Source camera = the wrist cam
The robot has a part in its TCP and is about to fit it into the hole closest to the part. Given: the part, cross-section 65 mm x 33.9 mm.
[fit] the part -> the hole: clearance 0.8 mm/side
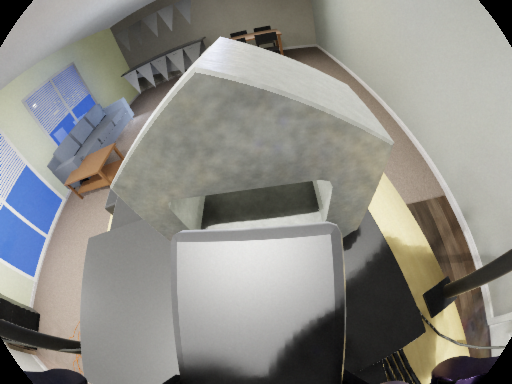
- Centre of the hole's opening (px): (251, 215)
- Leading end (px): (256, 231)
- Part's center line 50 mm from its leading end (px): (260, 344)
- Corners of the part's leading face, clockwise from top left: (171, 228), (338, 218), (324, 229), (203, 237)
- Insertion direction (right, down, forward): [-0.02, -0.79, 0.61]
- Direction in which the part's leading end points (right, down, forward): [-0.04, -0.95, 0.31]
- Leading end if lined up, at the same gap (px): (251, 229)
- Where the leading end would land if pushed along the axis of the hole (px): (255, 217)
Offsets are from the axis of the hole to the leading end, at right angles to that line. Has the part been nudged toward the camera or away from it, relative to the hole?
Away from it
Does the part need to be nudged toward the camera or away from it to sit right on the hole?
Toward it
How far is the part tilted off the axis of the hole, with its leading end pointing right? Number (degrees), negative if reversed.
-1
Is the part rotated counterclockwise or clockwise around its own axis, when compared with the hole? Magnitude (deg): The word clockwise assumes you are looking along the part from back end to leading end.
Clockwise, 1°
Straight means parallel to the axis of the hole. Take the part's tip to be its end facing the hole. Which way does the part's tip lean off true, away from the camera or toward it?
Toward
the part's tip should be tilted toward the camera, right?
no
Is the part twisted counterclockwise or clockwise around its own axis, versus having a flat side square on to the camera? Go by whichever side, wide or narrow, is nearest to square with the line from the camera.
Counterclockwise
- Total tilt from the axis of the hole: 19°
